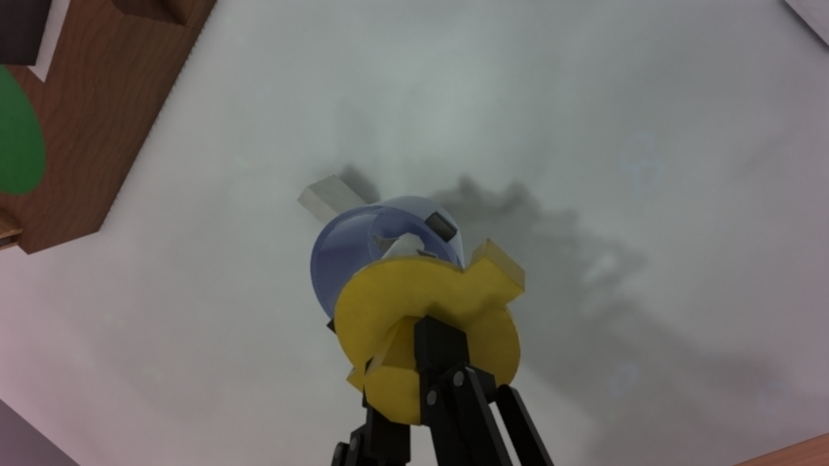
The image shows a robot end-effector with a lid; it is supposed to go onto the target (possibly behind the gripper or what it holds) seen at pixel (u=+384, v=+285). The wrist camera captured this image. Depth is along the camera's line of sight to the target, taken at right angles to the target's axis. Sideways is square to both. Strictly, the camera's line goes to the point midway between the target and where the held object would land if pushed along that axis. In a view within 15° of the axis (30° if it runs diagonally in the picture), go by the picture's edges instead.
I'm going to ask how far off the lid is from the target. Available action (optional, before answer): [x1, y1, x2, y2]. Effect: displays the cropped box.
[160, 26, 600, 466]
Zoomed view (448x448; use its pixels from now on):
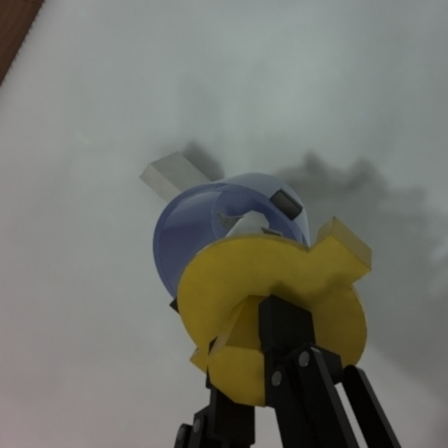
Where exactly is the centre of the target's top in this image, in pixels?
[228, 264]
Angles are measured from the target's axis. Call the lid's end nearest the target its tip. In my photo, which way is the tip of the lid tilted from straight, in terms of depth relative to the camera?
Toward the camera
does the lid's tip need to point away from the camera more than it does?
yes
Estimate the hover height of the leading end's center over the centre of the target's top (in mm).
6.6
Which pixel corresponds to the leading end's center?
[273, 300]
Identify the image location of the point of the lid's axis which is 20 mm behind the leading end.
[259, 338]
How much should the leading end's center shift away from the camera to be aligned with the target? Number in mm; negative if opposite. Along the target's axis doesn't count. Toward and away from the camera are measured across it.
-0.6
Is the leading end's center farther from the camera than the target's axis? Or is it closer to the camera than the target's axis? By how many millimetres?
0.6 mm farther
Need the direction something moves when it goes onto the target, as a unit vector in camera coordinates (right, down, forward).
[0.25, -0.35, 0.90]
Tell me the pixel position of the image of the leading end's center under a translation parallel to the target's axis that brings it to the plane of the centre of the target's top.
[277, 291]
